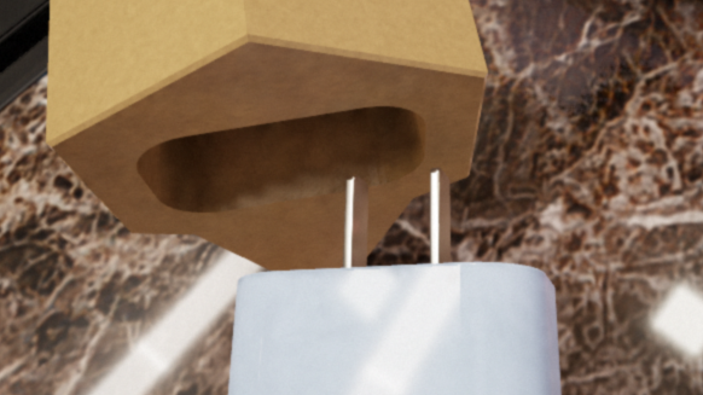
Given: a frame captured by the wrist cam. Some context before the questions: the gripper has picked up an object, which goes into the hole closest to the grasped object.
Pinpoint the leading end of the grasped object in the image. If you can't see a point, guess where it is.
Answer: [398, 175]

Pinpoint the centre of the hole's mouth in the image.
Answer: [288, 164]

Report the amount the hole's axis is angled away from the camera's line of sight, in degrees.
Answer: 64°

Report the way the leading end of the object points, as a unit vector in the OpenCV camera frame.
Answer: [0.02, -0.94, 0.35]

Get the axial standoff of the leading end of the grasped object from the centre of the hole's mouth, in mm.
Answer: 7 mm

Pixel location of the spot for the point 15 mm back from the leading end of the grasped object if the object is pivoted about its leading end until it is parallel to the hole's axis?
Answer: [417, 273]

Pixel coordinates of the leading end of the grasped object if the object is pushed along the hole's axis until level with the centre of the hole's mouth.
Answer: [389, 133]

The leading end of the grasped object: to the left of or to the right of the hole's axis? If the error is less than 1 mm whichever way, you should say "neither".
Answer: right

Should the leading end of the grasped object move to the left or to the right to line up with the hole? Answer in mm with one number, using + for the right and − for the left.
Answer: -16

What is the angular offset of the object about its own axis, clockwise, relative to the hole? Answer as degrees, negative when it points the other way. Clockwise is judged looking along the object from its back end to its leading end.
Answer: -17

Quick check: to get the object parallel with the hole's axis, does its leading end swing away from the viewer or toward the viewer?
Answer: away

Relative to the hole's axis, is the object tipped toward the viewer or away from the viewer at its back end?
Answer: away

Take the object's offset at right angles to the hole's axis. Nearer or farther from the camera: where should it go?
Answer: farther

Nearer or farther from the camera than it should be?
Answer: nearer

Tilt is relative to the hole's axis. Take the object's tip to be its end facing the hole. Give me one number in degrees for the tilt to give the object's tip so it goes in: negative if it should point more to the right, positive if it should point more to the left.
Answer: +11°

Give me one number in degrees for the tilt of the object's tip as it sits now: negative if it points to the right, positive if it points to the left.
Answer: -11°
